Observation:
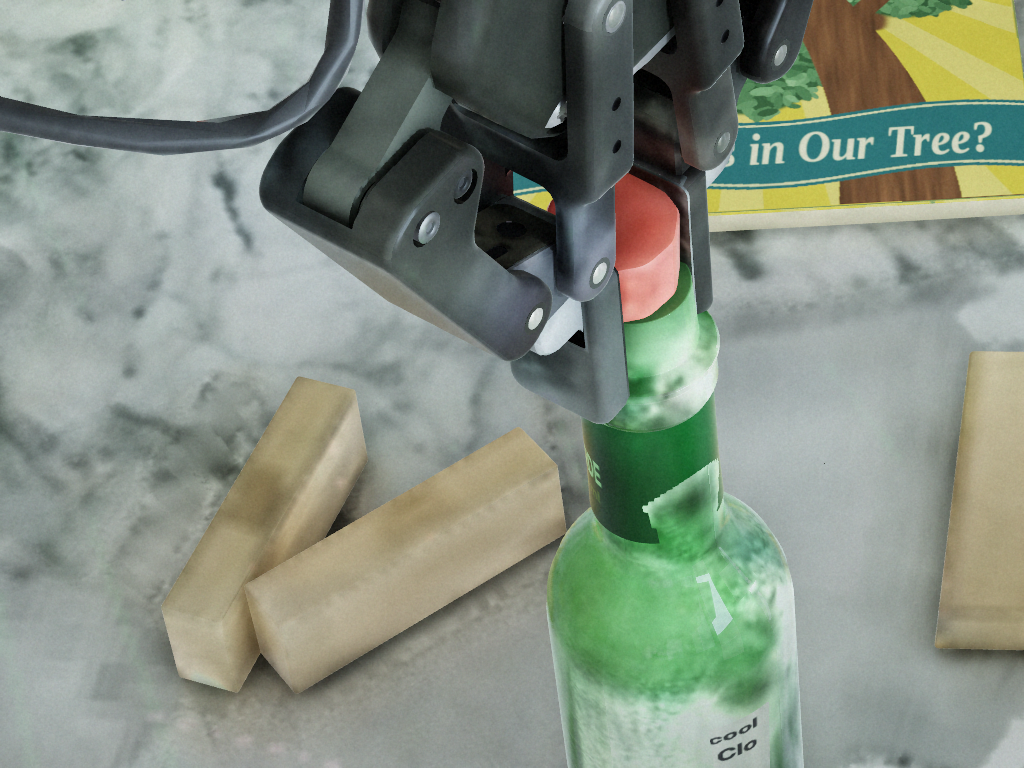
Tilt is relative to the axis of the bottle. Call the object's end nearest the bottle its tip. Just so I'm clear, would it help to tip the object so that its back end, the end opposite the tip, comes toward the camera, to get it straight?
No
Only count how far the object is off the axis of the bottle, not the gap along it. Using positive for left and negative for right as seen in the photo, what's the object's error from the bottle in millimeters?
+3.6 mm
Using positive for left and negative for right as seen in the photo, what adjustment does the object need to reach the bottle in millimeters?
-3.6 mm
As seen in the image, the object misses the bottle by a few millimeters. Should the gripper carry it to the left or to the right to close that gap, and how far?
To the right, 3.6 mm
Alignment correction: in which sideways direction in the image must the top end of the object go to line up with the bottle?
Left
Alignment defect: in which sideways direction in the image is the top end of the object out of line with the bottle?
Right
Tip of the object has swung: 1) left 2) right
1
